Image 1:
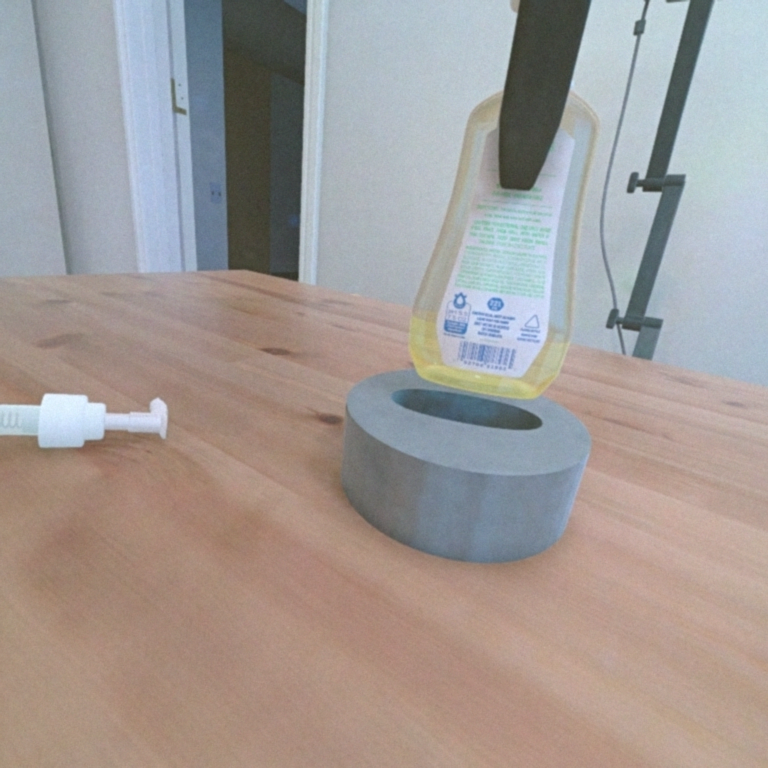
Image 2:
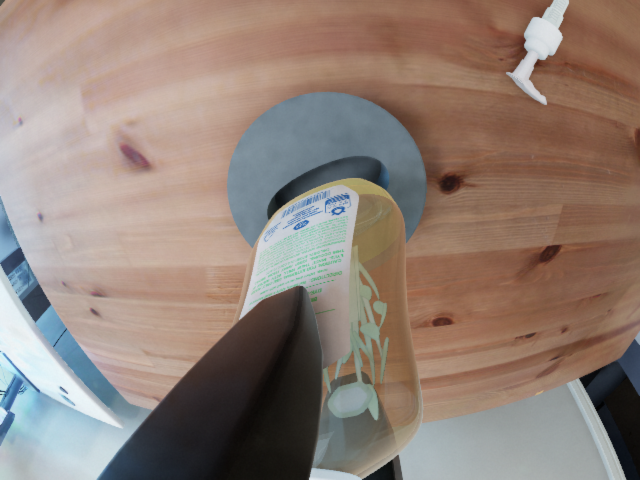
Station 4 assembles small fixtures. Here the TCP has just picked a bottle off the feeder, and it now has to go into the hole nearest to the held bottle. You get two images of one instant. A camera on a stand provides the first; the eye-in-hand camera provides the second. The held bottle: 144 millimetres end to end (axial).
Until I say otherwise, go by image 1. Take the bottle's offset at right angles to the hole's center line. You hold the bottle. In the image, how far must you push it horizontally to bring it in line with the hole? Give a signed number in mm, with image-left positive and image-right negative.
+3.4 mm
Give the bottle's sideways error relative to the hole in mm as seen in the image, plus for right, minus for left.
+3.4 mm
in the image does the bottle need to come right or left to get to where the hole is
left
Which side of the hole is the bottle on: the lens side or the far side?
the far side
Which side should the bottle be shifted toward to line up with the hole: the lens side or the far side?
the lens side
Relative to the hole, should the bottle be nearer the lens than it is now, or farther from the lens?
Nearer
